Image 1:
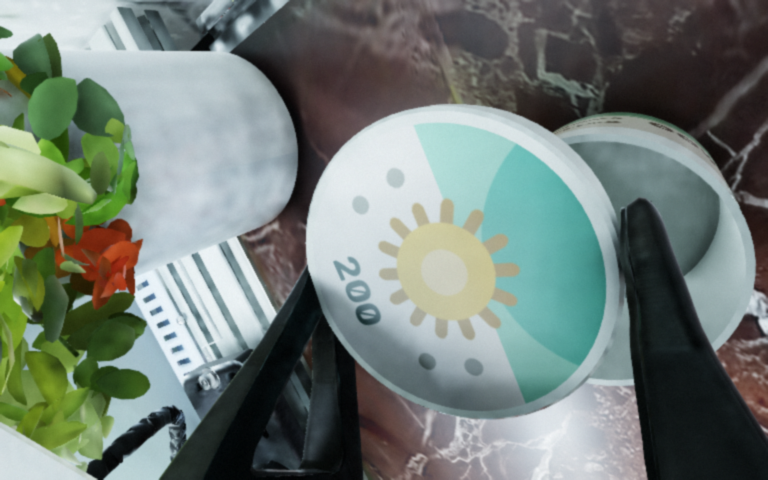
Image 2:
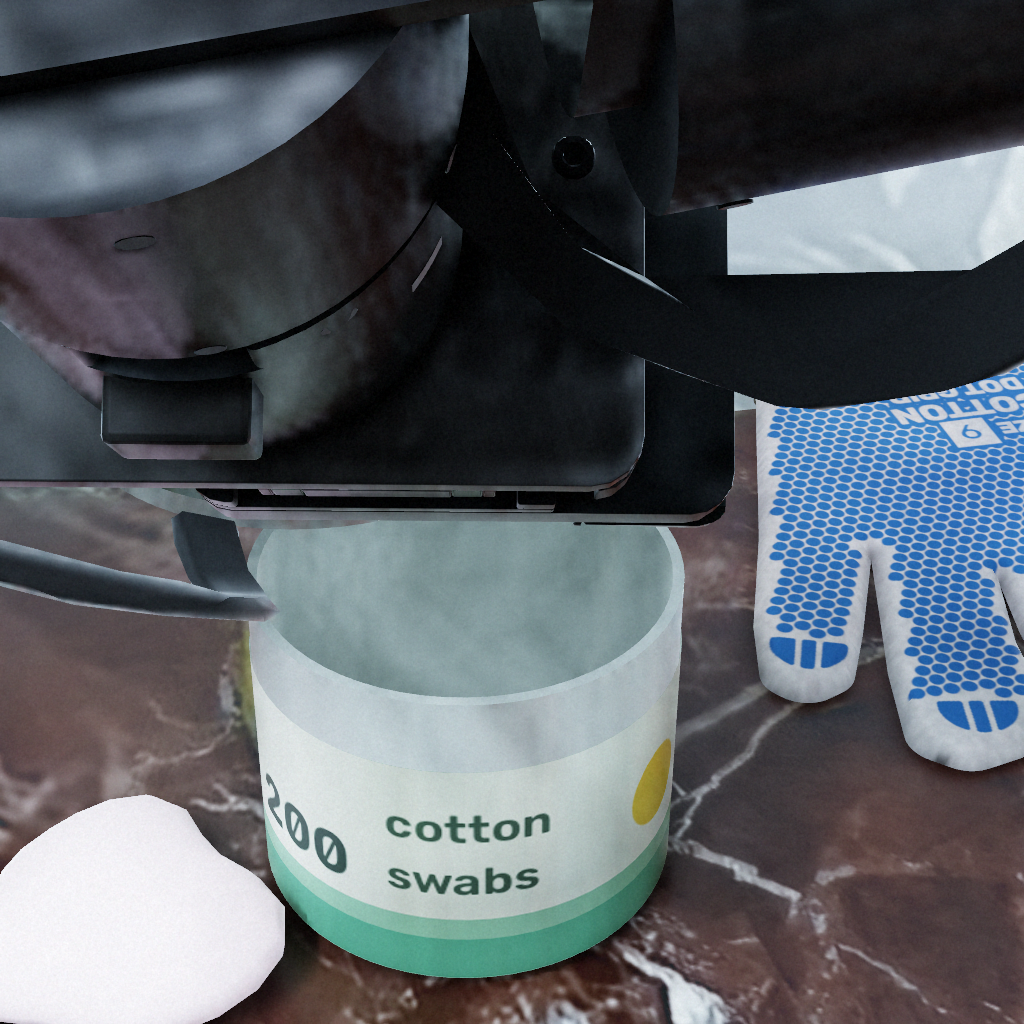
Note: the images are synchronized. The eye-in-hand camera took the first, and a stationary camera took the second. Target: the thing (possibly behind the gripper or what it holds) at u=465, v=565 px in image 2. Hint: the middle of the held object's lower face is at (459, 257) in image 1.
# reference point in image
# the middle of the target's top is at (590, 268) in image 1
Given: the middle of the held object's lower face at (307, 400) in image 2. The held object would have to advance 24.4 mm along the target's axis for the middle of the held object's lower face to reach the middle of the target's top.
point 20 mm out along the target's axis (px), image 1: (581, 295)
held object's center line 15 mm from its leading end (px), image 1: (440, 277)
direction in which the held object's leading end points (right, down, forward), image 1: [0.45, -0.30, 0.84]
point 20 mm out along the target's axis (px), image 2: (464, 470)
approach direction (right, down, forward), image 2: [0.00, 0.83, 0.55]
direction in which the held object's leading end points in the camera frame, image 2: [-0.02, 0.83, 0.56]
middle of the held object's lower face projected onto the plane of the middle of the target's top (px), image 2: (314, 515)
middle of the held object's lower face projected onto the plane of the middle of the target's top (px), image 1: (485, 231)

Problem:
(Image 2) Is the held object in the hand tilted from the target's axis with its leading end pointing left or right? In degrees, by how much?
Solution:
left, 0.8°

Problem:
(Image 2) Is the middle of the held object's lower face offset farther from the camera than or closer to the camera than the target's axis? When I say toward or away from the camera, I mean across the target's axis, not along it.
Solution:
farther

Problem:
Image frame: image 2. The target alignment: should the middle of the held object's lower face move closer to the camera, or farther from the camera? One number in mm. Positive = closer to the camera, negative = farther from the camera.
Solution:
18.0

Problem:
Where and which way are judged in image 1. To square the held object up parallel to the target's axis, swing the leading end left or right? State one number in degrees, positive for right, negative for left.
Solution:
0.8
